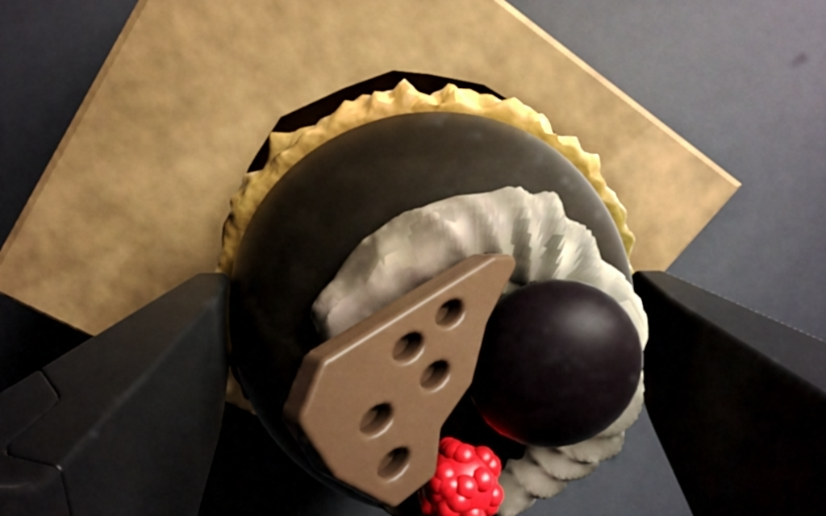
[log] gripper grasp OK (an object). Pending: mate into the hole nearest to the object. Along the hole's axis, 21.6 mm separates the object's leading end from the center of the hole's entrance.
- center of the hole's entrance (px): (409, 251)
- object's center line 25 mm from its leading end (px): (443, 364)
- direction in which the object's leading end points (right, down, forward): [-0.09, -0.37, 0.93]
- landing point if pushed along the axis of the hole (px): (407, 230)
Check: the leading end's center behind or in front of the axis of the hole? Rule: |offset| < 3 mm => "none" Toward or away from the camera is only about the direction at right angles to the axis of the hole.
in front
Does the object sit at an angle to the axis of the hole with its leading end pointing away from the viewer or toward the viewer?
away
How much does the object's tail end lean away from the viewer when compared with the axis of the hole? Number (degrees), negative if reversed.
-4
